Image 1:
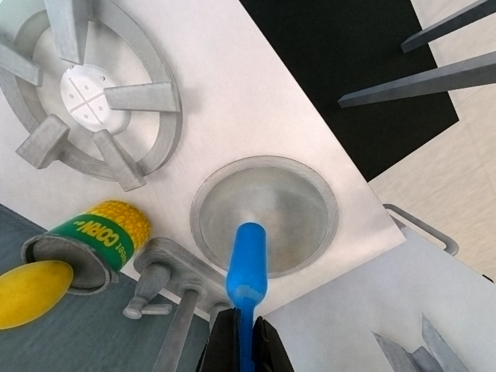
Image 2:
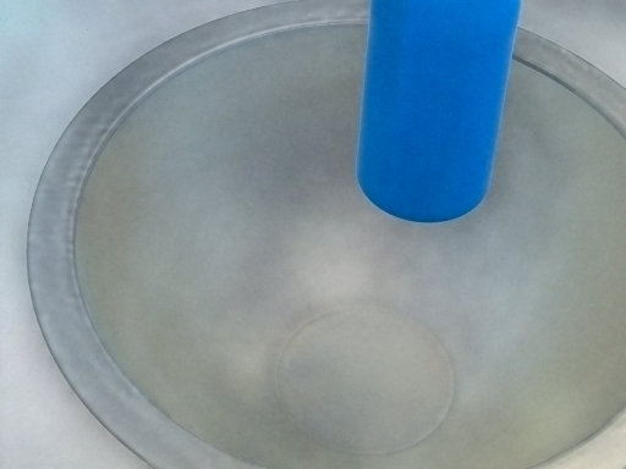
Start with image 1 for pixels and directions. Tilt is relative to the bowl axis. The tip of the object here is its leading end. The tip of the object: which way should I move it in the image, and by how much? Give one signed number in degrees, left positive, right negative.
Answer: 4.0°
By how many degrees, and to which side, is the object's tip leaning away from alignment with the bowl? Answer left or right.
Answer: 4.0 degrees, right
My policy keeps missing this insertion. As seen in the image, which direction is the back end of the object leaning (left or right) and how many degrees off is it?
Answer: Left, 4.0 degrees
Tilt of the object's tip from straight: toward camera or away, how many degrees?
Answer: Toward, 3.3°
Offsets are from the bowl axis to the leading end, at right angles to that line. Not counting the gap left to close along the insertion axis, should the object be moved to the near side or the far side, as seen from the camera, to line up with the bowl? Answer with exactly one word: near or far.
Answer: far
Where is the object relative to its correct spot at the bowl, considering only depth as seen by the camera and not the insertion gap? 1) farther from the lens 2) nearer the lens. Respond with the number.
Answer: 2
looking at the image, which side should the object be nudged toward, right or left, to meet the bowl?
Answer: right
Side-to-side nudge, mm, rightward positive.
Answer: 13.2 mm
